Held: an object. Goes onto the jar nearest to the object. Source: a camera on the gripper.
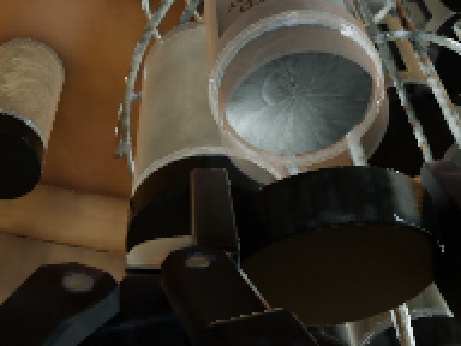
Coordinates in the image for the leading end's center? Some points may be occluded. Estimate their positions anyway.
(328, 228)

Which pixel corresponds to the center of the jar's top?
(305, 122)

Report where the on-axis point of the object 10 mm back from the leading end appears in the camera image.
(334, 269)

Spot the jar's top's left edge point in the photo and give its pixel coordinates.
(221, 142)

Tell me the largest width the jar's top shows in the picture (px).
173 px

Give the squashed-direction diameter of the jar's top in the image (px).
140 px

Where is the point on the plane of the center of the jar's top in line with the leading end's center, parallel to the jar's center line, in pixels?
(310, 147)

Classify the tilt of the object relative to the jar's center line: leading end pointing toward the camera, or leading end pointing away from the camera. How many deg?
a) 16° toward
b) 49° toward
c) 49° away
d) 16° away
a

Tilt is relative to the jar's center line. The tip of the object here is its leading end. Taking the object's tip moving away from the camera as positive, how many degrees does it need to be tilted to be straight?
16°

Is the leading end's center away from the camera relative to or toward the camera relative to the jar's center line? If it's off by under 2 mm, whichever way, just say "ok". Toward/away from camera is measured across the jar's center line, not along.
away

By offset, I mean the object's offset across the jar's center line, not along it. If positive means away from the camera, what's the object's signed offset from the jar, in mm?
+7.2 mm

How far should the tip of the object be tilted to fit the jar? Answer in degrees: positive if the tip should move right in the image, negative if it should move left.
-3°

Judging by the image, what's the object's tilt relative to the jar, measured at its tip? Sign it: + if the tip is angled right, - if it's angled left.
3°
